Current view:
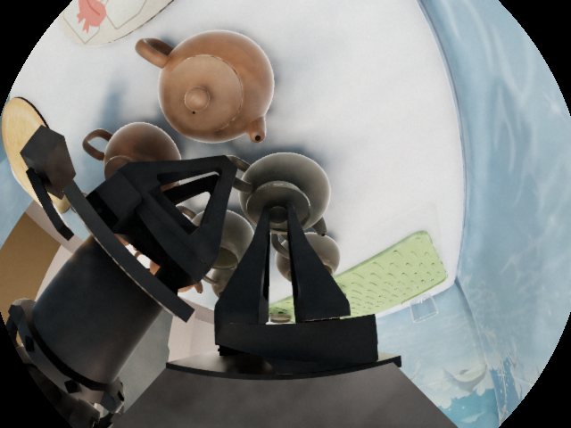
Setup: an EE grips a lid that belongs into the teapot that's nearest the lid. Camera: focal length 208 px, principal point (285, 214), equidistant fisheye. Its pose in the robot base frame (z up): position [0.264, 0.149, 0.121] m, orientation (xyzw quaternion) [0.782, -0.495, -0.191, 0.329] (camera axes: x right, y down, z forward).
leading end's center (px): (278, 199)
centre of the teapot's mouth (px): (285, 215)
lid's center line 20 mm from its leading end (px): (278, 220)
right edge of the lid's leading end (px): (302, 198)
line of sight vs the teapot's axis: 45.0°
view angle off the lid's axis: 45.5°
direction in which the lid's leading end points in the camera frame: [-0.03, -0.76, 0.65]
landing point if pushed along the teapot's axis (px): (278, 196)

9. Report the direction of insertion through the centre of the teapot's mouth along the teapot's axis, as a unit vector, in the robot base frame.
[0.00, 0.00, -1.00]

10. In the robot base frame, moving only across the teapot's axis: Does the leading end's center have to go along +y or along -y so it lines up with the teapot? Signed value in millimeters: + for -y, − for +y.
13.4

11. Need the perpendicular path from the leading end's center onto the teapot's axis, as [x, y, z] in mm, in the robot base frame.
[-15.8, -13.4, 0.0]

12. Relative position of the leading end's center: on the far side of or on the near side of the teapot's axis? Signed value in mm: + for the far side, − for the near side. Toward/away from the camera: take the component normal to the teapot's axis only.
-20.0

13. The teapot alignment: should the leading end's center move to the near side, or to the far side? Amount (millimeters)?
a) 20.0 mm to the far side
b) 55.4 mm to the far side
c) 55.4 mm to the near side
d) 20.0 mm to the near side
a

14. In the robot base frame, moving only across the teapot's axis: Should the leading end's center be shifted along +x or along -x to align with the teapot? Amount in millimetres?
-x, 15.8 mm

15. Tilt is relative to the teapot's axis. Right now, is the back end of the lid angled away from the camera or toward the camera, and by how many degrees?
Away from the camera, 5.0 degrees
